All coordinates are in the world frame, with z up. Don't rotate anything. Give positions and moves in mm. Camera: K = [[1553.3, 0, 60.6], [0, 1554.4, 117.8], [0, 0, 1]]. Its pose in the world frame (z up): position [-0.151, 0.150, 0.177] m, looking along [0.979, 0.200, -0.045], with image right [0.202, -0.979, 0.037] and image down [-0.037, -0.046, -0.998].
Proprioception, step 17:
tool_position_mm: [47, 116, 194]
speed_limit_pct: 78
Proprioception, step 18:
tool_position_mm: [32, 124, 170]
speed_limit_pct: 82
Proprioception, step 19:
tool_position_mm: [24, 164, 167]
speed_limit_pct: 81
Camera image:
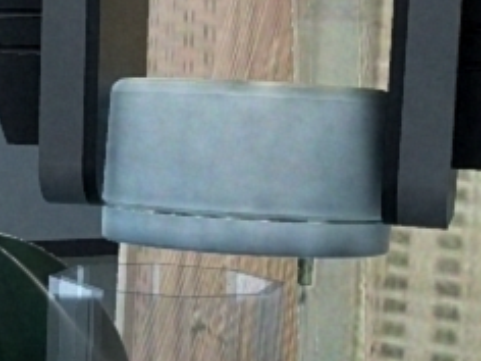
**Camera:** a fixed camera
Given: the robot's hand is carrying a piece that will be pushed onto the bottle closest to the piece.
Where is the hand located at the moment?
[24, 164, 167]
